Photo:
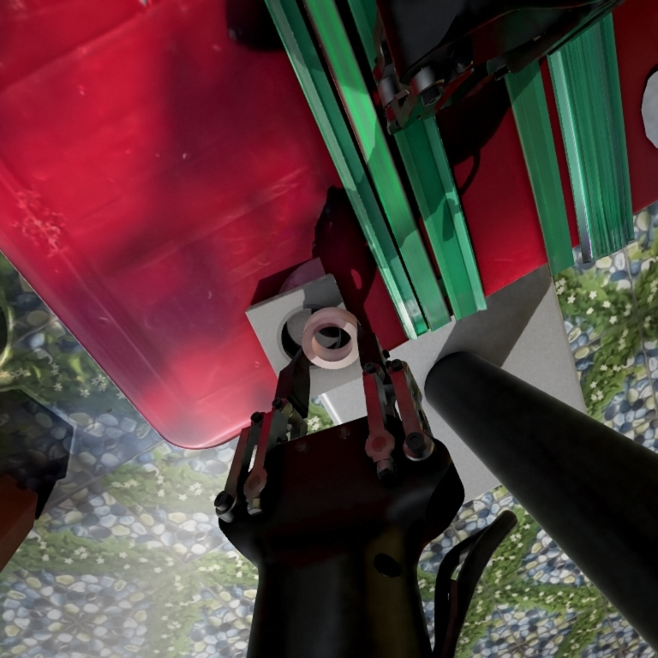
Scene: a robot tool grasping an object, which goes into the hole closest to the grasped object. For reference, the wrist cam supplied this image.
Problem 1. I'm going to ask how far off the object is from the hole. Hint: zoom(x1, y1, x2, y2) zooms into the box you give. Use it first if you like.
zoom(250, 260, 410, 420)
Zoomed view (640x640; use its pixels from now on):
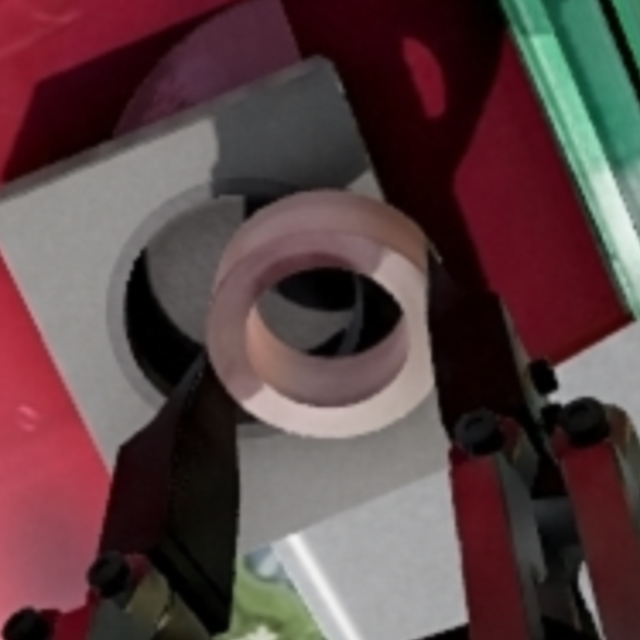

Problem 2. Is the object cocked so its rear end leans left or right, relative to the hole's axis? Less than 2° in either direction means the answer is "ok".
left

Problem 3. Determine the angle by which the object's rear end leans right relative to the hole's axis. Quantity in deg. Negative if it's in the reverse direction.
-13

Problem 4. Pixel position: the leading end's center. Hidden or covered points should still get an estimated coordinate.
[329, 292]

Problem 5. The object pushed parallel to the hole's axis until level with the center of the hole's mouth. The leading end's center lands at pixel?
[324, 283]

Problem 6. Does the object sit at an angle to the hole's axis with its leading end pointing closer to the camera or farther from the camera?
closer

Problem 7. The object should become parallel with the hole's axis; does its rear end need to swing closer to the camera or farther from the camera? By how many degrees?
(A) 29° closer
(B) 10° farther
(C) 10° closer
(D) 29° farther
C

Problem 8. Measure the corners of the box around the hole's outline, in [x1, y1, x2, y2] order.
[123, 194, 362, 424]

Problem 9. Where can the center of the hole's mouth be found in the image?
[244, 312]

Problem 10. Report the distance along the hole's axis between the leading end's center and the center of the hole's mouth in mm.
6.8 mm

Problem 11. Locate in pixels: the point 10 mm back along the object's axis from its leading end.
[328, 320]

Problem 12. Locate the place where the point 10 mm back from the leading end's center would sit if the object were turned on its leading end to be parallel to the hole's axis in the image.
[337, 308]

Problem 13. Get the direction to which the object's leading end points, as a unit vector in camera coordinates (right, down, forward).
[0.03, -0.48, 0.88]
